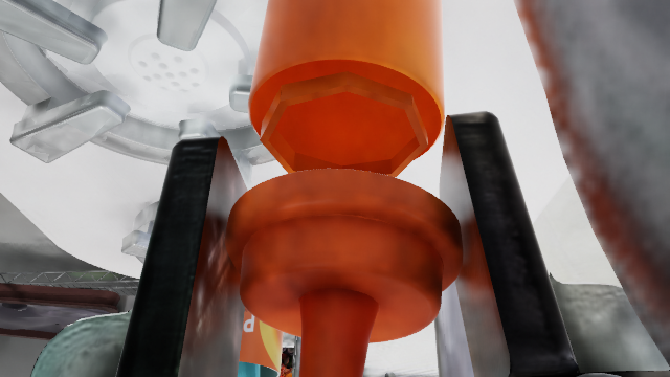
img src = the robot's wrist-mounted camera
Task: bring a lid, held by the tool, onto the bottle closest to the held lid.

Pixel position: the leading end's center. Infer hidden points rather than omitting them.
(343, 236)
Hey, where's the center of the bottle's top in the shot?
(343, 143)
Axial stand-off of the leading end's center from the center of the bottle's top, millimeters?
19 mm
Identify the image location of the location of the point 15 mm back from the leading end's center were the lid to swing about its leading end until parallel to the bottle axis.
(342, 335)
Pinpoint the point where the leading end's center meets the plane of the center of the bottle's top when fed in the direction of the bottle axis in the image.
(345, 136)
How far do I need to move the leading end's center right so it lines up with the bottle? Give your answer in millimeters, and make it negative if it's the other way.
0
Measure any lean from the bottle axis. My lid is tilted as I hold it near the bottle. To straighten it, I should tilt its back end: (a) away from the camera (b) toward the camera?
a
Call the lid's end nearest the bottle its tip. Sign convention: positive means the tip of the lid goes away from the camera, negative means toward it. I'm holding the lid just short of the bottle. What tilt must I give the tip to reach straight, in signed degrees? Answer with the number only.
-6
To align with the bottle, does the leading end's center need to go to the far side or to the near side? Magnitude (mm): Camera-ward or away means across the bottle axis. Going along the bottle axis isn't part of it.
2 mm to the far side
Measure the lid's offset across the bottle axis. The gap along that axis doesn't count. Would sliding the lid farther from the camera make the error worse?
No
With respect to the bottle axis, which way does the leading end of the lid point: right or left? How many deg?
1 degree right
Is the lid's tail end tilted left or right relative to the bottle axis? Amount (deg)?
1 degree left
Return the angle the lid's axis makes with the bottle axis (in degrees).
6
